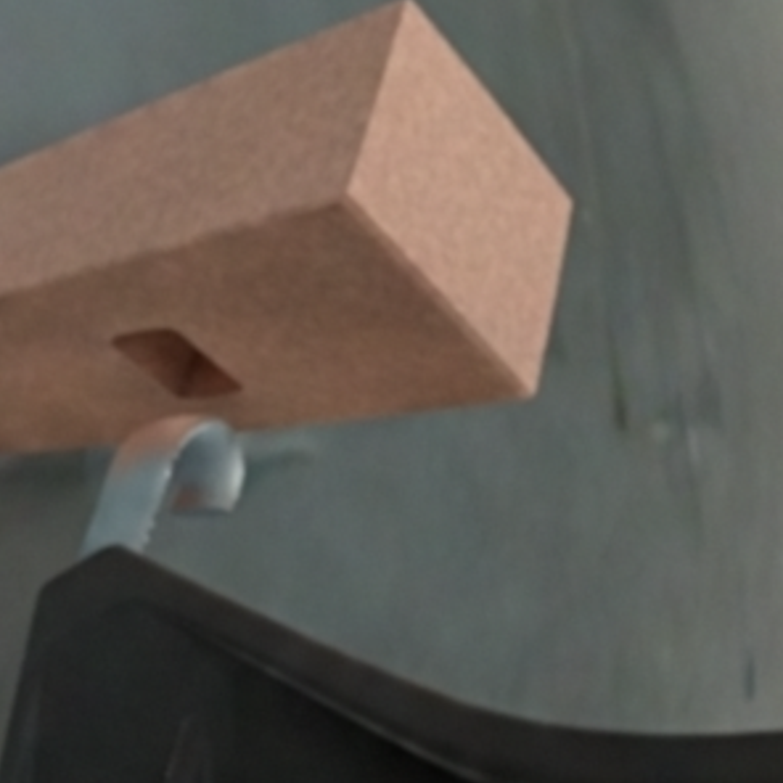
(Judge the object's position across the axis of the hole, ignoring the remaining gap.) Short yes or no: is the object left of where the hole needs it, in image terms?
No
